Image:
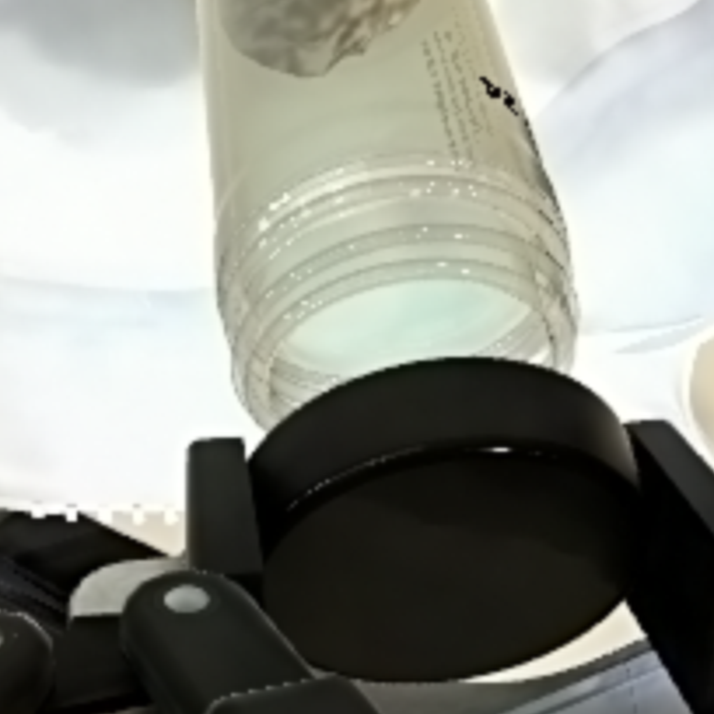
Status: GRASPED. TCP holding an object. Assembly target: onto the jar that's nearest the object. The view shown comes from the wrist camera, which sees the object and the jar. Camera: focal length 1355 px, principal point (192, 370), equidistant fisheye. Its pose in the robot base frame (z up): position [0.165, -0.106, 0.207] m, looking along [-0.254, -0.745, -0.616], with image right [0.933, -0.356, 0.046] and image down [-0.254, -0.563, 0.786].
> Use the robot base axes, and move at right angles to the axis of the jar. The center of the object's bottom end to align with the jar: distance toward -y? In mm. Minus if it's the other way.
-6
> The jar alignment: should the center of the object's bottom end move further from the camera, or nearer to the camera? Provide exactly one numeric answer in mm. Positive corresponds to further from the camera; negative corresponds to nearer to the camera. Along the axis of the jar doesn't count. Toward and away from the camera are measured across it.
-6
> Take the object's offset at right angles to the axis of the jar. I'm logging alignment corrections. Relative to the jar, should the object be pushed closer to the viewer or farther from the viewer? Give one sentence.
It should be pushed closer to the viewer.
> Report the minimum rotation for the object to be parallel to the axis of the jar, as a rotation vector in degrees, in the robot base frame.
[6, -1, 0]
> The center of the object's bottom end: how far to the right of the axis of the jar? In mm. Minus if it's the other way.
0
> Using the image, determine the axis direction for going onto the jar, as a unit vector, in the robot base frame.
[0.00, 0.00, -1.00]
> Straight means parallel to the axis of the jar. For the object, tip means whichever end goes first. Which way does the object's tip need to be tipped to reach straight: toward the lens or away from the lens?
Toward the lens, by 6°.
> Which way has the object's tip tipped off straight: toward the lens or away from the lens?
Away from the lens, by 6°.
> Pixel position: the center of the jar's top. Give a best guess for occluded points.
(413, 381)
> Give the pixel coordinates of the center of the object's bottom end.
(435, 495)
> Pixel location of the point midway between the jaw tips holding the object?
(429, 492)
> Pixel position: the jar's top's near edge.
(392, 270)
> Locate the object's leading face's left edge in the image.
(239, 530)
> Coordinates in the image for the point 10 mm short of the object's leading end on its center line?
(446, 560)
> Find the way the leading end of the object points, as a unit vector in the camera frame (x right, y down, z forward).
[-0.02, -0.72, 0.69]
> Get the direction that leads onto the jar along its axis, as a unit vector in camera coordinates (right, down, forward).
[-0.05, -0.79, 0.62]
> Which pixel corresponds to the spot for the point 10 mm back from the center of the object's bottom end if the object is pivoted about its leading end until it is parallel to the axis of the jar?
(447, 565)
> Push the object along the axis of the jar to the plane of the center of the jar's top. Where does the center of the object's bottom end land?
(419, 409)
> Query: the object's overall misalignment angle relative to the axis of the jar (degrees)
6 degrees
